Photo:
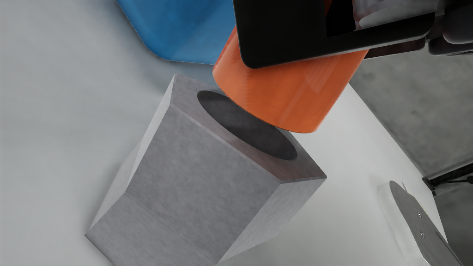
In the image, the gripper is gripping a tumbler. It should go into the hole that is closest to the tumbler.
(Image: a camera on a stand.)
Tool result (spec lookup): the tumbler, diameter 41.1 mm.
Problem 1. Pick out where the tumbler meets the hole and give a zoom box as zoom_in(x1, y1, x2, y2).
zoom_in(170, 10, 400, 240)
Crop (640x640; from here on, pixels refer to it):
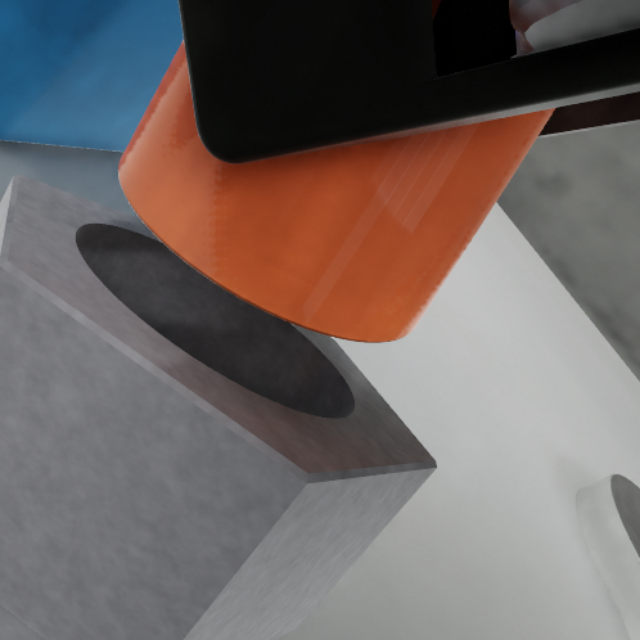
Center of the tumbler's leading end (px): (271, 233)
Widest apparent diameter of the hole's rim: 330 px
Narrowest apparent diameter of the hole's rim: 85 px
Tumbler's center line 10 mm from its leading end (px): (313, 162)
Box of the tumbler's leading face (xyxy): [117, 146, 416, 345]
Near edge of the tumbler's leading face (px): (233, 297)
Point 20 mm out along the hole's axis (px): (308, 177)
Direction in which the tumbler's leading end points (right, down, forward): [-0.41, 0.74, 0.53]
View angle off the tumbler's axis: 70°
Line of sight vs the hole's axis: 76°
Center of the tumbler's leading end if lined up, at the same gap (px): (271, 233)
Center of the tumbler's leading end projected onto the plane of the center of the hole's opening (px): (220, 311)
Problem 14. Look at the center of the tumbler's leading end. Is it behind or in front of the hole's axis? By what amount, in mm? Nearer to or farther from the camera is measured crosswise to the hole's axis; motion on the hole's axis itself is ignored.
0.1 mm behind
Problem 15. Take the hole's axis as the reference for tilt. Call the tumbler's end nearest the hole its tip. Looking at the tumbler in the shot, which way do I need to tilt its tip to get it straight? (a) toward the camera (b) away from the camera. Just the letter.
a
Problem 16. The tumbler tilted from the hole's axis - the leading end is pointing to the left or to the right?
Right
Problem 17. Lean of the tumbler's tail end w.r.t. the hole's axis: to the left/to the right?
Left
